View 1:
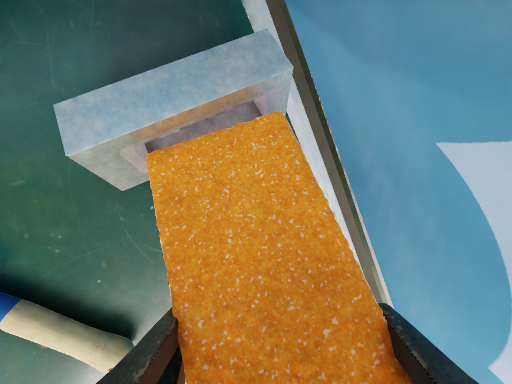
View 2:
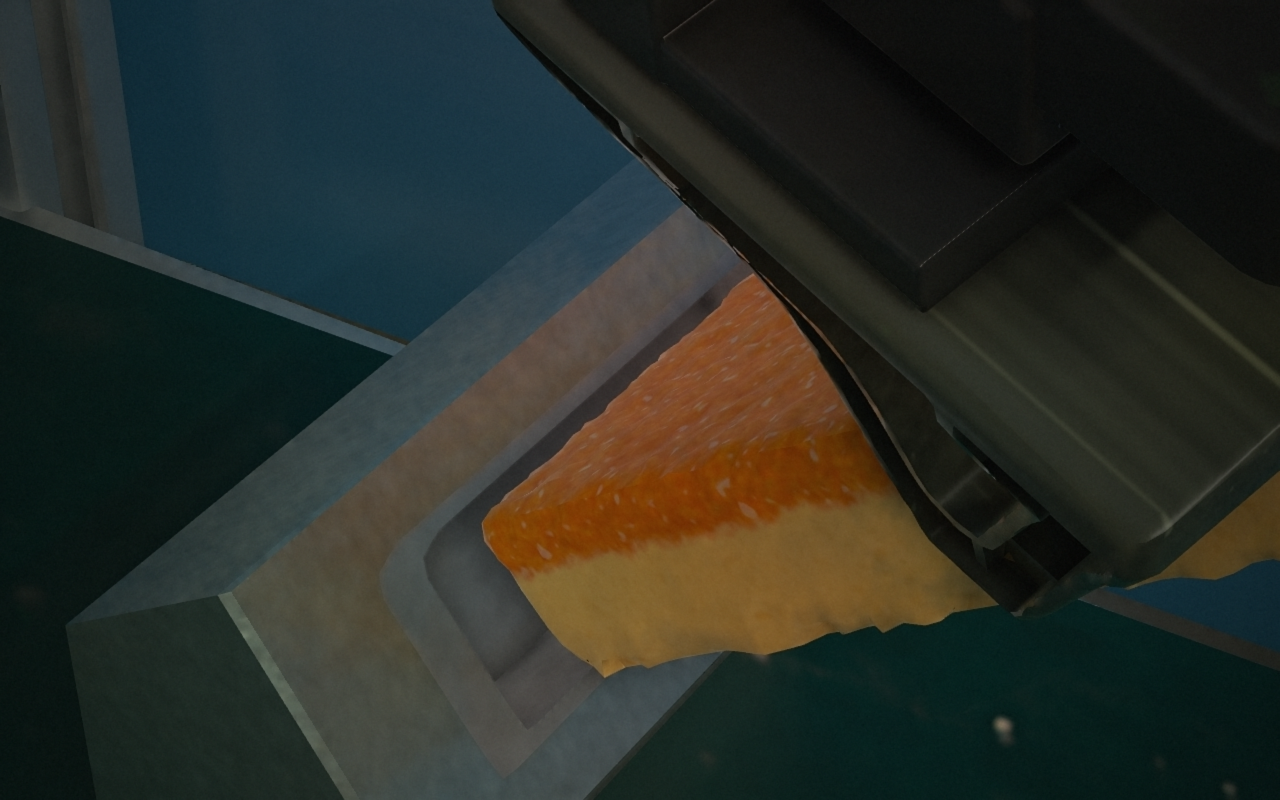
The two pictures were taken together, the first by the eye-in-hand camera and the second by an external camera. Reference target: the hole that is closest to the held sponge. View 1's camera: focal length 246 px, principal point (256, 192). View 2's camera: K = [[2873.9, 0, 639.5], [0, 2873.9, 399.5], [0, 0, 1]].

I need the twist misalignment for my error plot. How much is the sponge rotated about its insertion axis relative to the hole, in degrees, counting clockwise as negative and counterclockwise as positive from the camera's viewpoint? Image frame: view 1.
2°

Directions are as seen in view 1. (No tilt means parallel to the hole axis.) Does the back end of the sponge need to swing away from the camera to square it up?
Yes

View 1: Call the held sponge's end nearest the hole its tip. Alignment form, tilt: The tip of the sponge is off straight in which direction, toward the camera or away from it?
The tip is off straight by 5° away from the camera.

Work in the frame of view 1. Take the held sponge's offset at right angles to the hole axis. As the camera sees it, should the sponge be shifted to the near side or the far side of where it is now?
the far side

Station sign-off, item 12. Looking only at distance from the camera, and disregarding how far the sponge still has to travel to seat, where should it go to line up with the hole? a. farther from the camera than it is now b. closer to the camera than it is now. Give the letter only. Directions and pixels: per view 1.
a

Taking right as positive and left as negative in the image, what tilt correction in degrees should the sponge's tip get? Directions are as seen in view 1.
-6°

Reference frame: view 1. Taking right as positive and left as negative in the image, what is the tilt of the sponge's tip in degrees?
6°
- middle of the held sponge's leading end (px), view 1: (218, 141)
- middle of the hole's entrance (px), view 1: (207, 132)
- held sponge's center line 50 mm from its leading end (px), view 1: (249, 233)
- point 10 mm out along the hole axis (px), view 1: (214, 147)
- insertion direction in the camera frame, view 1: [-0.43, -0.85, 0.30]
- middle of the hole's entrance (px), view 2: (656, 467)
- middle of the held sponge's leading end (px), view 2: (717, 422)
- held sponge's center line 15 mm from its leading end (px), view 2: (800, 399)
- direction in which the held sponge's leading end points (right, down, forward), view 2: [-0.57, 0.17, 0.81]
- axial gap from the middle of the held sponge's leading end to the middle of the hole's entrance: 9.2 mm
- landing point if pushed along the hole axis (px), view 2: (661, 434)
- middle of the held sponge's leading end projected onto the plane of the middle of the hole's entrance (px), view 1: (212, 128)

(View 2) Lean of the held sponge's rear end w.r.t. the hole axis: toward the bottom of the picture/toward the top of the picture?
up

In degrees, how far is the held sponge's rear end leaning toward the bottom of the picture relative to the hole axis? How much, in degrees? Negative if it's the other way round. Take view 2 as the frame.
-2
